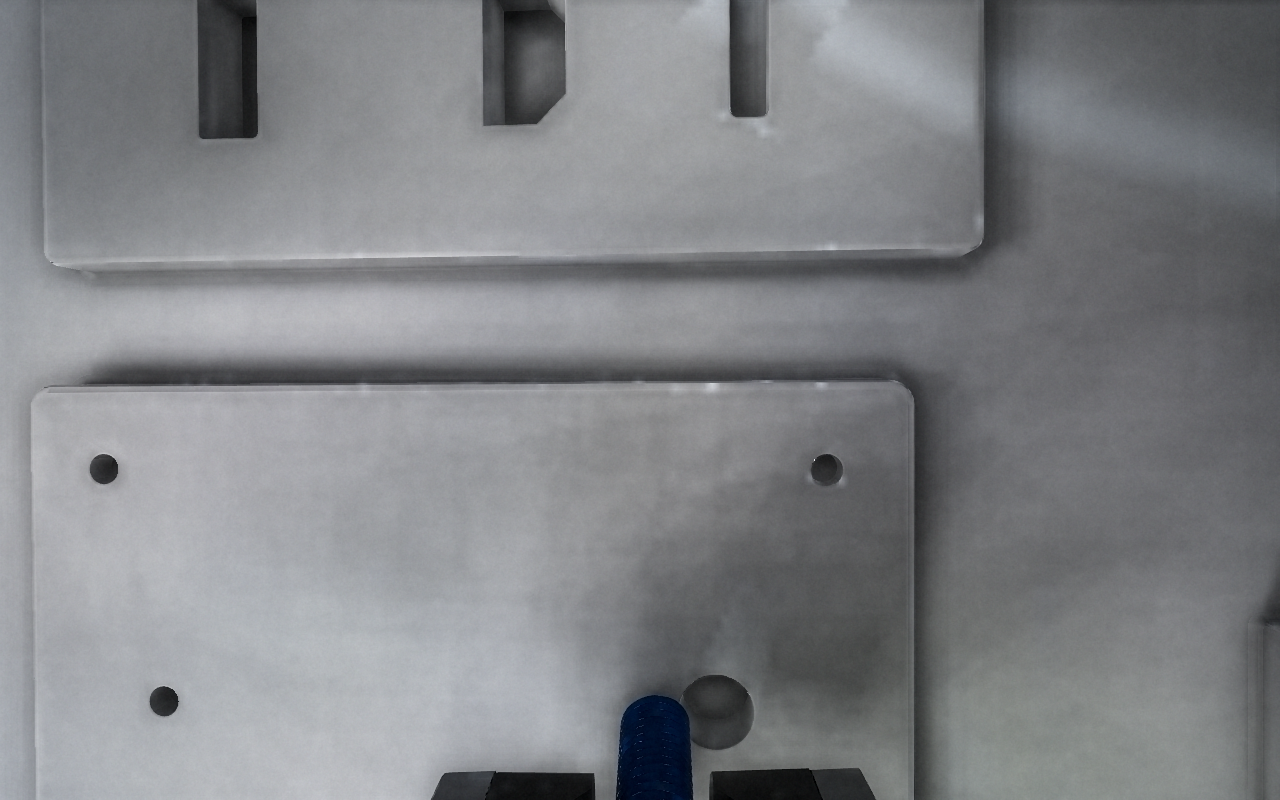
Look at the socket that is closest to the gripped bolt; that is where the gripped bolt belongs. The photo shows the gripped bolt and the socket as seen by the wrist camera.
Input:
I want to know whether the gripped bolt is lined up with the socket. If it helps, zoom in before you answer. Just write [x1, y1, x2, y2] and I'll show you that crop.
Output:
[510, 480, 830, 800]
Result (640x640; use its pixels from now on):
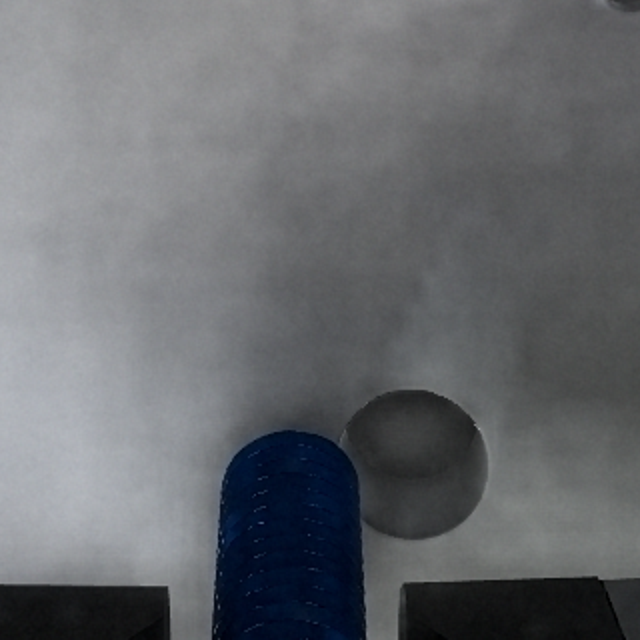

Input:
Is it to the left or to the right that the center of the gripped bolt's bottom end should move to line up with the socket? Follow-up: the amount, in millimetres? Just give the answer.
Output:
7.2 mm right

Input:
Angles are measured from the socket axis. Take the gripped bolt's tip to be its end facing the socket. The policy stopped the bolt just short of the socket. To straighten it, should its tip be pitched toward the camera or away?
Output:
Its tip should be pitched away from the camera.

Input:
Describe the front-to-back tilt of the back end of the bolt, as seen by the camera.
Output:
Leaning away from the camera

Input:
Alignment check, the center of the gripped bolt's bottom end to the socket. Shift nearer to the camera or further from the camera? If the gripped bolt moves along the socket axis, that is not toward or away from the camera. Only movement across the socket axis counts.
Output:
Nearer

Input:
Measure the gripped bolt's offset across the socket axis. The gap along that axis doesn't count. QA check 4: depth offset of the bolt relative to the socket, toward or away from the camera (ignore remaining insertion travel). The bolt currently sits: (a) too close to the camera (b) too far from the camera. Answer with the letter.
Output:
b

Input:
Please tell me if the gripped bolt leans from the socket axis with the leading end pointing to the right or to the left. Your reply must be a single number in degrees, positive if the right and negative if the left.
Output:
-3.6

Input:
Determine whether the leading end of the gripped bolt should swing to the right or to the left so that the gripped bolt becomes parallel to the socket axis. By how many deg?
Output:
3.6° right

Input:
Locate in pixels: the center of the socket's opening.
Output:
(412, 465)

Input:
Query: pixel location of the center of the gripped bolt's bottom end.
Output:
(290, 483)

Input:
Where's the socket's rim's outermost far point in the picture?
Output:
(408, 539)

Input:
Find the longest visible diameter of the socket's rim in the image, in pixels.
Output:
151

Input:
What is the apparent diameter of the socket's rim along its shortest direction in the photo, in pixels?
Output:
145

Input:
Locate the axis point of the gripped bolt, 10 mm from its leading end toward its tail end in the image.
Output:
(289, 601)

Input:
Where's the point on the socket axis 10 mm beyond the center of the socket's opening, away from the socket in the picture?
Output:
(415, 534)

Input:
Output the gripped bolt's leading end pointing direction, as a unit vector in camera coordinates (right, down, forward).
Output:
[0.02, -0.28, 0.96]

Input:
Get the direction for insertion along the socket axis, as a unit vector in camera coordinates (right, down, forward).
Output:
[0.07, -0.01, 1.00]

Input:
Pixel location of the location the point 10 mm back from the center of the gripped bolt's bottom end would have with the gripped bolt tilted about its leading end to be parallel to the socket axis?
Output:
(279, 555)

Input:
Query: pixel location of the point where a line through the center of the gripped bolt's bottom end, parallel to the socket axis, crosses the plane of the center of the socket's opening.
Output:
(292, 470)

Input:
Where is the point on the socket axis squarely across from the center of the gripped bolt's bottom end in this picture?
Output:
(413, 477)
